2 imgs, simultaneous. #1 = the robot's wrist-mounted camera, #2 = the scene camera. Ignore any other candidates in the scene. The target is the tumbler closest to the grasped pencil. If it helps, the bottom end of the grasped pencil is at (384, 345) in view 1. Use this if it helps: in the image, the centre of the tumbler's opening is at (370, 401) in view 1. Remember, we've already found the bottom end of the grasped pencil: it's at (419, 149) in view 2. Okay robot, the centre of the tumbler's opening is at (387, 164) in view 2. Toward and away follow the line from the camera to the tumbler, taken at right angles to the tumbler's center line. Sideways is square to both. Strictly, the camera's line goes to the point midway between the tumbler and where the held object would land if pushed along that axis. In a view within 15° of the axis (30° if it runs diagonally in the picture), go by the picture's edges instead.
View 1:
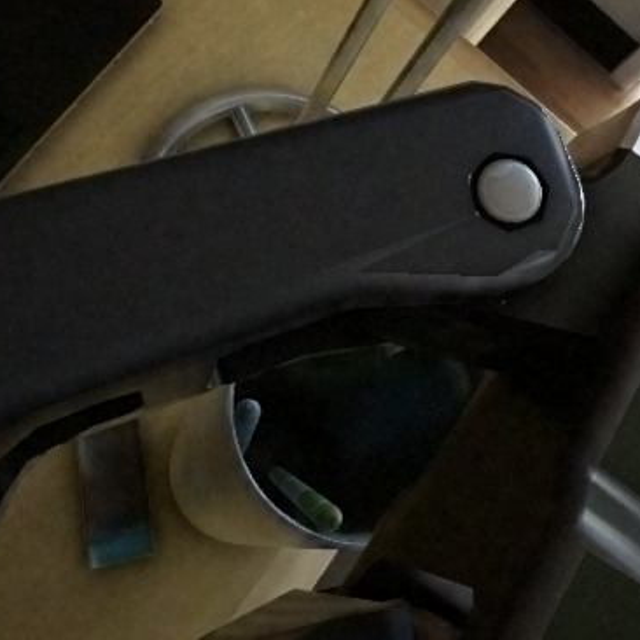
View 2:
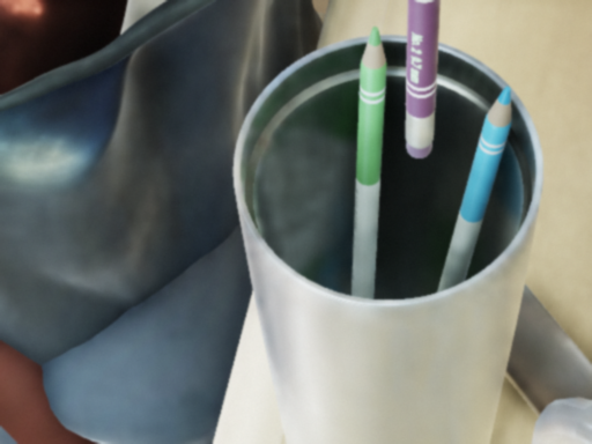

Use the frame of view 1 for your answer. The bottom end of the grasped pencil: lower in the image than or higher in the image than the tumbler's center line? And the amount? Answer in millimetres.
higher, 11.1 mm

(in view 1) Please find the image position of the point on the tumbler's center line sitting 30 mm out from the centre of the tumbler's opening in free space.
(404, 383)

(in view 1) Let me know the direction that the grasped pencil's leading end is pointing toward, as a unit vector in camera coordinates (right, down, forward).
[-0.42, 0.32, 0.85]

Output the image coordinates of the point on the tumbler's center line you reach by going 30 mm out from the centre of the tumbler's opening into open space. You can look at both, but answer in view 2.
(387, 105)

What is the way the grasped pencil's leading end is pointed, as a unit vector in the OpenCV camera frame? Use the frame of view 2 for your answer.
[0.04, 0.45, 0.89]

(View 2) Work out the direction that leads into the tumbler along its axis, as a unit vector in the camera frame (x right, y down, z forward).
[0.04, 0.45, 0.89]

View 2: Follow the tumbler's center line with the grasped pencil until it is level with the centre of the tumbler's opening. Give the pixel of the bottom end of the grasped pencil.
(417, 194)

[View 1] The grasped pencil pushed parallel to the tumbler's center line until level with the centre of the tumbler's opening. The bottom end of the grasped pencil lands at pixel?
(359, 362)
